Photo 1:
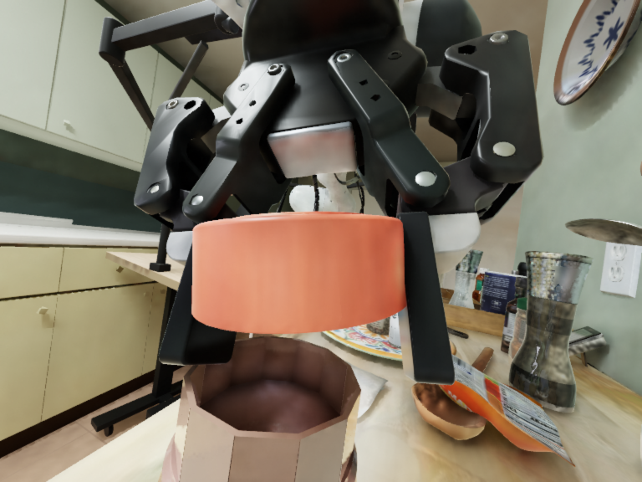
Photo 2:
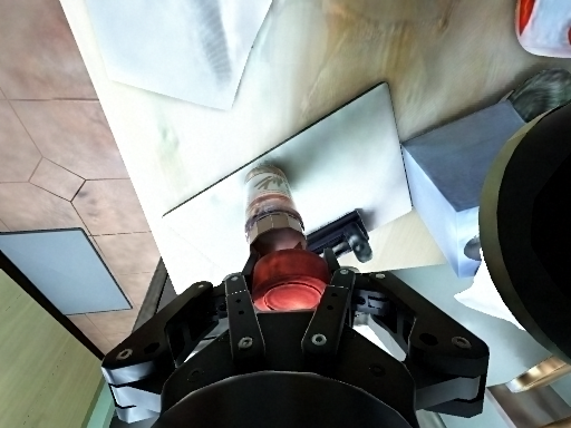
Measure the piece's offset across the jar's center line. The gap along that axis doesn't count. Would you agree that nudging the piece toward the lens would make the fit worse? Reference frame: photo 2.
No
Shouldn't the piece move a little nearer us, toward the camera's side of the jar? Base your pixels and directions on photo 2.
Yes
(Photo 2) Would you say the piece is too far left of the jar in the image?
No
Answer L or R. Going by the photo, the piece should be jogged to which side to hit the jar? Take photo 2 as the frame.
L
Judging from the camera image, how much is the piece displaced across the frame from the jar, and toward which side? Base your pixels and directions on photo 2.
5 mm toward the right
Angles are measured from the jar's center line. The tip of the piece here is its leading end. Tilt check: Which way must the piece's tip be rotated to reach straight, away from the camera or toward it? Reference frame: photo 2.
The tip must be rotated 2° away from the camera.
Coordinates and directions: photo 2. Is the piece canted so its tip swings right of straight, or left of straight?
Right
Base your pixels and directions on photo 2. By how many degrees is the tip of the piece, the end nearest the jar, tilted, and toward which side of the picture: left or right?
10° to the right
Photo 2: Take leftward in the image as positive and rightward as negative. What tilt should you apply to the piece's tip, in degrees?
10°
